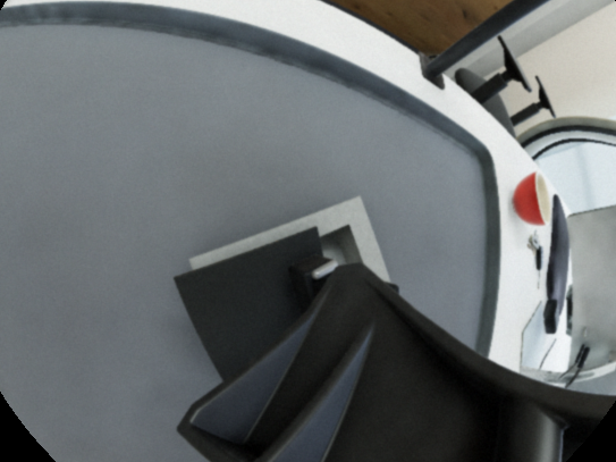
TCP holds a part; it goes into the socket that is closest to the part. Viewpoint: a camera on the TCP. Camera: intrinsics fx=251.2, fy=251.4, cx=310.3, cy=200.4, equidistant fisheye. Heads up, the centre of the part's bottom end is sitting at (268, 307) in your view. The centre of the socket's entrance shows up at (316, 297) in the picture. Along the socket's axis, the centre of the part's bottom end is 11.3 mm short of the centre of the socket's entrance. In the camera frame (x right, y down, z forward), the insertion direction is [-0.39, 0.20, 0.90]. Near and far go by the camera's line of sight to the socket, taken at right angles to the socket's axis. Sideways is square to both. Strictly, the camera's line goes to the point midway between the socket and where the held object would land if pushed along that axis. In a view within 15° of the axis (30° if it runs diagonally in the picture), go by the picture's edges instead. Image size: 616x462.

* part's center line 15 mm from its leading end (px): (282, 320)
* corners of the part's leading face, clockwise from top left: (173, 276), (315, 225), (336, 322), (223, 382)
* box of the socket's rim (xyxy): [233, 223, 380, 371]
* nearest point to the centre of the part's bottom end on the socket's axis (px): (325, 300)

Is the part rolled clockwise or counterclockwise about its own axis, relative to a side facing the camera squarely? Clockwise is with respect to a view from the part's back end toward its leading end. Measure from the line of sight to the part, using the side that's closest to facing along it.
clockwise

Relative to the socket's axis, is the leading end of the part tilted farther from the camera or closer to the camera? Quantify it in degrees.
closer, 15°

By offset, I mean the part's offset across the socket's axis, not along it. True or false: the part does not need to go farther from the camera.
False

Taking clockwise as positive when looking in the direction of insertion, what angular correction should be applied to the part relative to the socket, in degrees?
-2°

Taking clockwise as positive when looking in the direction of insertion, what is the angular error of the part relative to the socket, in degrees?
2°

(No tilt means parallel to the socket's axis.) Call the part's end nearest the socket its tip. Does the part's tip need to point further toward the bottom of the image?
Yes

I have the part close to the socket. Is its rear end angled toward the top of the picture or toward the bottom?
Bottom
